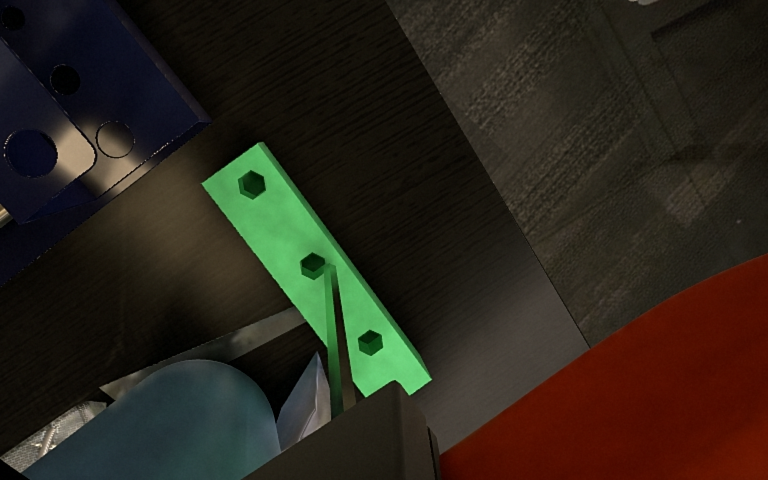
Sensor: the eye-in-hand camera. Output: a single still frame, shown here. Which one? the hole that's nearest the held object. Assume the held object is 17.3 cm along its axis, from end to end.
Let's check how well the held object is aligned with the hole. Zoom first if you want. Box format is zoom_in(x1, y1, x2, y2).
zoom_in(270, 220, 380, 330)
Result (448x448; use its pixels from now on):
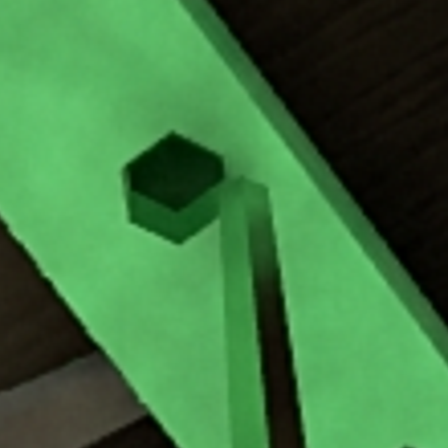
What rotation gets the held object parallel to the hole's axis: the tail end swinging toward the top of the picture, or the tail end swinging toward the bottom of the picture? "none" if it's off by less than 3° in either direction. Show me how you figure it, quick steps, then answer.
Leading end at (243, 202)
50 mm back along its center line: (291, 338)
If it were straight, that would be at (269, 372)
The difference has a component of 32.6 px toward the top of the picture
At about 15.81 px/mm, that's 32.6 / 15.81 = 2.1 mm
Its tail end leans asin(2.1 / 50) = 2° that way, so its leading end points toward the bottom of the picture
So: none
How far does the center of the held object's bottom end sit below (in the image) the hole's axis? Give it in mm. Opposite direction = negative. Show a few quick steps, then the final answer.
Leading end at (243, 202), hole at (175, 188)
Gap along the axis ≈ 0.3 mm
Pushed straight in, it lands at (243, 201)
Its miss has a component of 14.3 px toward the bottom of the picture
Scale that way ≈ 12.23 px/mm
Offset = 14.3 / 12.23 = 1.2 mm
So: 1.2
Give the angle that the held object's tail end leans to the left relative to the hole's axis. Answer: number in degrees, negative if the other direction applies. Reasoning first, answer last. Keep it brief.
Leading end at (243, 202)
50 mm back along its center line: (291, 338)
If it were straight, that would be at (269, 372)
The difference has a component of 22.0 px to the right
At about 16.34 px/mm, that's 22.0 / 16.34 = 1.3 mm
Its tail end leans asin(1.3 / 50) = 1° that way, so its leading end points to the left
So: -1
